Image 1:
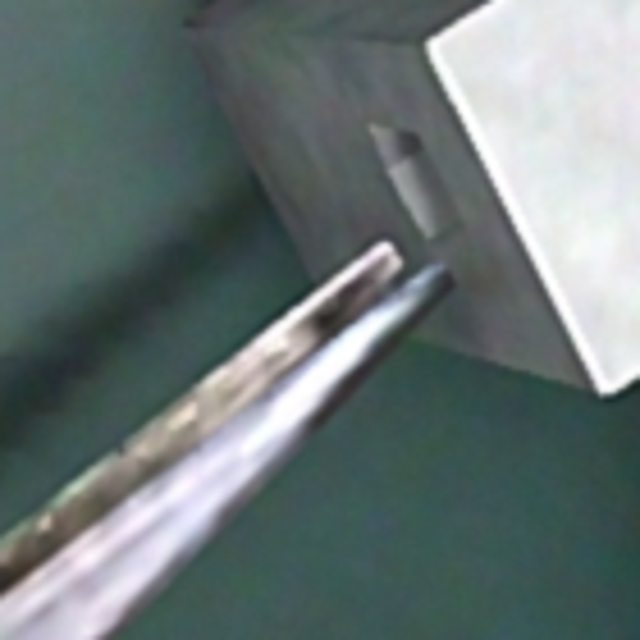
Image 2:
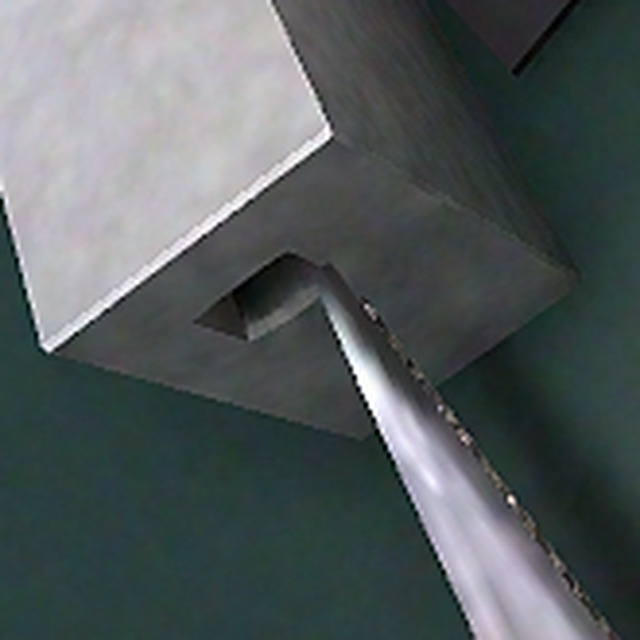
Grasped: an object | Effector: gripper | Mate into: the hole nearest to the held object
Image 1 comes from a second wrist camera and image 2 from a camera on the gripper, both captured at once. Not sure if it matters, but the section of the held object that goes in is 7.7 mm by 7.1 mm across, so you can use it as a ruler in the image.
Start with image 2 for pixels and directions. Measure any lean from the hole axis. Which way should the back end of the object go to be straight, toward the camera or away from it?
Away from the camera, by 6°.

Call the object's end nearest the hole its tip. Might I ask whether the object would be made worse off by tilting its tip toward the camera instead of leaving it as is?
No

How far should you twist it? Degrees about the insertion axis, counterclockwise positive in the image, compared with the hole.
+12

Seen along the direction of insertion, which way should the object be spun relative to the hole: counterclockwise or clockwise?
It should be spun counterclockwise.

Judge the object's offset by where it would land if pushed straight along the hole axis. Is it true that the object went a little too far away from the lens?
No

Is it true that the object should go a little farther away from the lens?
Yes

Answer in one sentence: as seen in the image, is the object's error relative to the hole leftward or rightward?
Its error is rightward.

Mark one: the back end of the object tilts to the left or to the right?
right

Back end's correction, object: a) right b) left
b

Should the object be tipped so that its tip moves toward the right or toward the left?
Its tip should move toward the right.
